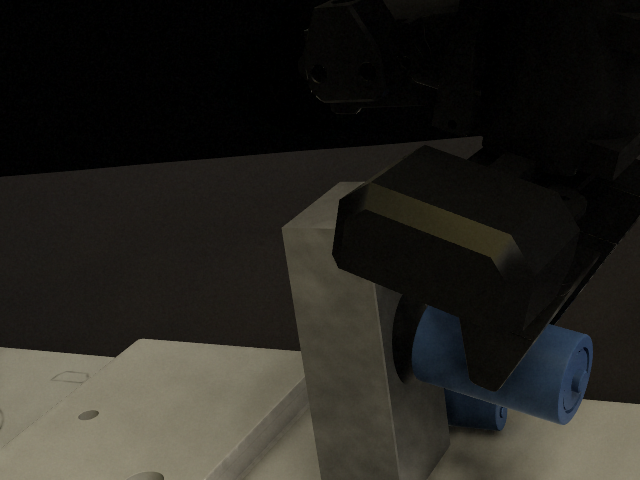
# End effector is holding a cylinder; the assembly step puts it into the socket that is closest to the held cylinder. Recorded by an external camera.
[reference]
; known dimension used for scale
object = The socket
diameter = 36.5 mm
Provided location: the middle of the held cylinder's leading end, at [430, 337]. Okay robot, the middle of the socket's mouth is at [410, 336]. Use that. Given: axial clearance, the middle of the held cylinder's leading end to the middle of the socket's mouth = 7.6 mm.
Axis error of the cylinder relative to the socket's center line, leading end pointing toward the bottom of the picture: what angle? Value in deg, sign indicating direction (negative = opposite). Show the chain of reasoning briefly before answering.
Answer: Leading end at [430, 337]
50 mm back along its center line: [555, 374]
If it were straight, that would be at [560, 344]
The difference has a component of 30.2 px toward the bottom of the picture
At about 2.8 px/mm, that's 30.2 / 2.8 = 10.8 mm
Its rear end leans asin(10.8 / 50) = 12° that way, so its leading end points toward the top of the picture
So: -12
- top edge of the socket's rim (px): [413, 287]
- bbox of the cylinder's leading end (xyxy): [409, 294, 449, 380]
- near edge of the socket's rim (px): [392, 335]
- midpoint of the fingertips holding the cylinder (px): [505, 366]
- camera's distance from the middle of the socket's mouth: 49.9 cm
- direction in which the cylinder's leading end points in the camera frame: [-0.85, -0.23, 0.46]
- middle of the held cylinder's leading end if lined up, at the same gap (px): [429, 337]
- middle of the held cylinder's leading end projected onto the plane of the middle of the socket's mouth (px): [411, 336]
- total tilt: 13°
